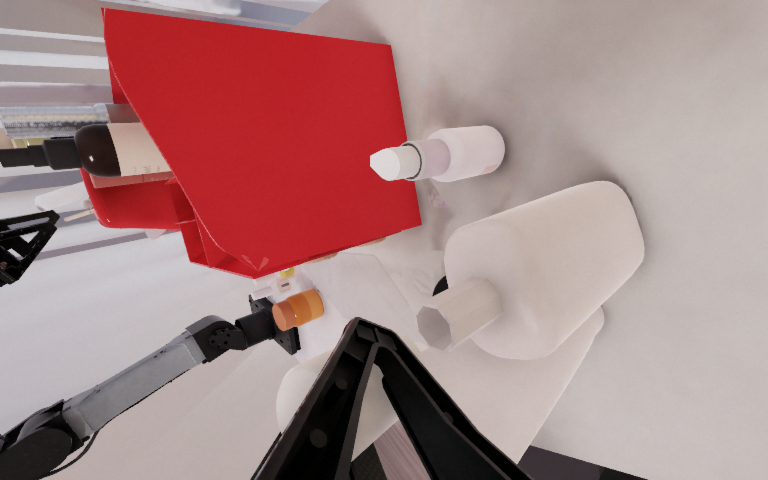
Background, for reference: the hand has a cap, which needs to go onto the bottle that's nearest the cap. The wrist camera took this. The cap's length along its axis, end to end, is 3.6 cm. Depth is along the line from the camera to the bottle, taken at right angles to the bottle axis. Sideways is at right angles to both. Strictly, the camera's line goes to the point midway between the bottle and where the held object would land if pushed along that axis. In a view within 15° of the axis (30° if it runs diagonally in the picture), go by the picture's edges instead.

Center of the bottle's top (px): (433, 328)
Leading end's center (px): (389, 368)
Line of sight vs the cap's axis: 37.0°
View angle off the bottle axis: 50.8°
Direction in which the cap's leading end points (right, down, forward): [0.52, -0.02, 0.85]
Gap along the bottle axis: 27 mm
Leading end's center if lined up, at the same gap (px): (379, 360)
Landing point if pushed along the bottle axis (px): (443, 334)
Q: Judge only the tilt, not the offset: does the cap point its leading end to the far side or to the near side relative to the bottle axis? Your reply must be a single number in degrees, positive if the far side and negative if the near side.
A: 22.7
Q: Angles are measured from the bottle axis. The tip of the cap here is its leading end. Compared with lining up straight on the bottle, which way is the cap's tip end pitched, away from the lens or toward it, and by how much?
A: Away from the lens, 22.7°
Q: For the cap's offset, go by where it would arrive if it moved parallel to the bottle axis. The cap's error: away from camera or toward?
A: Toward the camera.
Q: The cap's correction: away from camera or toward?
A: Away from the camera.
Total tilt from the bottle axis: 22.7°
